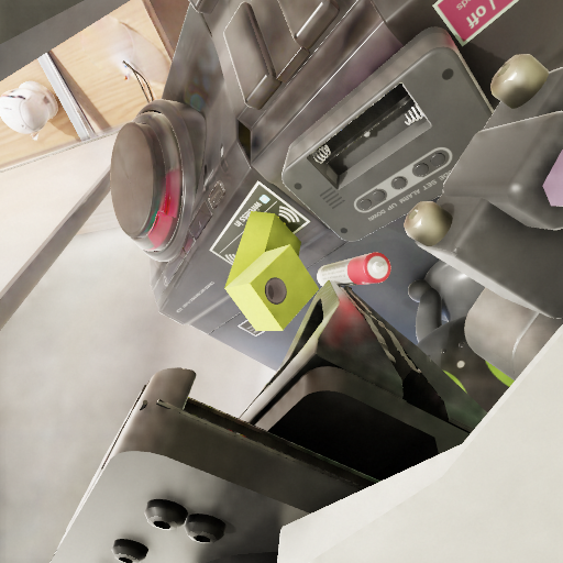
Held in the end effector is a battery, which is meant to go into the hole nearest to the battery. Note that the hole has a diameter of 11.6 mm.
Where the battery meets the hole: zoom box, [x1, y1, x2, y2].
[210, 180, 440, 410]
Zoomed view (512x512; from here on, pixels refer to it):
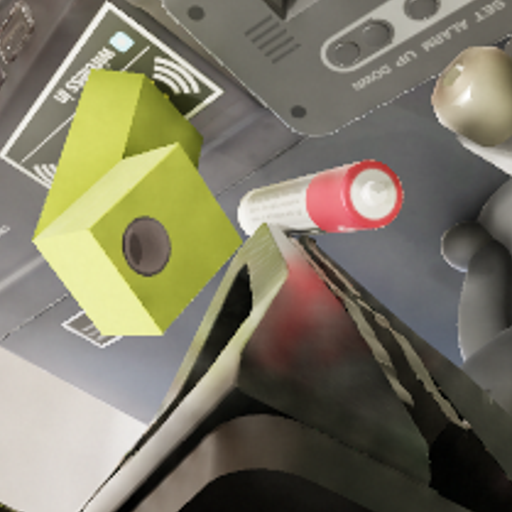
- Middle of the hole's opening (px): (147, 246)
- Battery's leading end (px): (261, 214)
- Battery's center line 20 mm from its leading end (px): (305, 206)
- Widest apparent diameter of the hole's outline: 53 px
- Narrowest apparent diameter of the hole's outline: 43 px
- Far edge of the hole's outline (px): (167, 242)
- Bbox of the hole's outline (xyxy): [125, 219, 168, 272]
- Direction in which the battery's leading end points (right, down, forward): [-0.26, 0.06, 0.96]
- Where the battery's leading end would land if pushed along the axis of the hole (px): (176, 229)
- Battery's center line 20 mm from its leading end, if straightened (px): (339, 201)

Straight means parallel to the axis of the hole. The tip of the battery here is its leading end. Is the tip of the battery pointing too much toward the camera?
No

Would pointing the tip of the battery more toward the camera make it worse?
No

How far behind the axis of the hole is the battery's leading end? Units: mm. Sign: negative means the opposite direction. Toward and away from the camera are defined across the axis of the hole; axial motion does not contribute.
8.9

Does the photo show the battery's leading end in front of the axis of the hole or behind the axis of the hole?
Behind

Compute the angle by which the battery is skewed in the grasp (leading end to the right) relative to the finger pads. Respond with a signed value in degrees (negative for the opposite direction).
0
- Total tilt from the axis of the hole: 22 degrees
